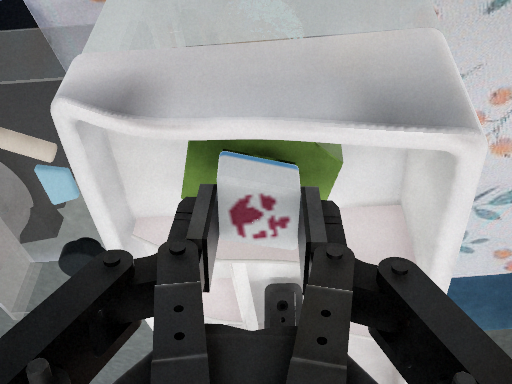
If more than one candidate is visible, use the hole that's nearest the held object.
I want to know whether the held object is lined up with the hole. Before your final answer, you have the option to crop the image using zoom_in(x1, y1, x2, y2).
zoom_in(140, 50, 350, 260)
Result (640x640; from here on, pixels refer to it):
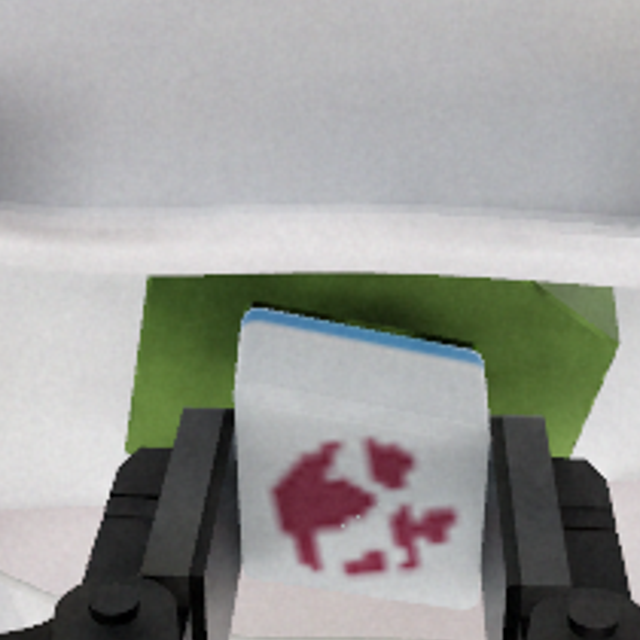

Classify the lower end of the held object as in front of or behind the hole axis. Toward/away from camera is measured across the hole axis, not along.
in front

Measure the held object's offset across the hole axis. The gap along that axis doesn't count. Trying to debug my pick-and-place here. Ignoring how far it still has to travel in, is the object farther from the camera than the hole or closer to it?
Closer

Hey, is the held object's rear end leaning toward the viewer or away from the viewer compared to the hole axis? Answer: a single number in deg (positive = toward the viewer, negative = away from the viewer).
+9

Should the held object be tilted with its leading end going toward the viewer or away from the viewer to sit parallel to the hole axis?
toward

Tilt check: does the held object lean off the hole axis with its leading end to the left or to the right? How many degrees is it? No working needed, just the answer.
left, 1°
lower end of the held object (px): (362, 416)
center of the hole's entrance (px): (361, 403)
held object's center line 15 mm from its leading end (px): (362, 489)
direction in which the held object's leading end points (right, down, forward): [0.00, -0.62, 0.79]
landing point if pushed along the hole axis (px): (365, 352)
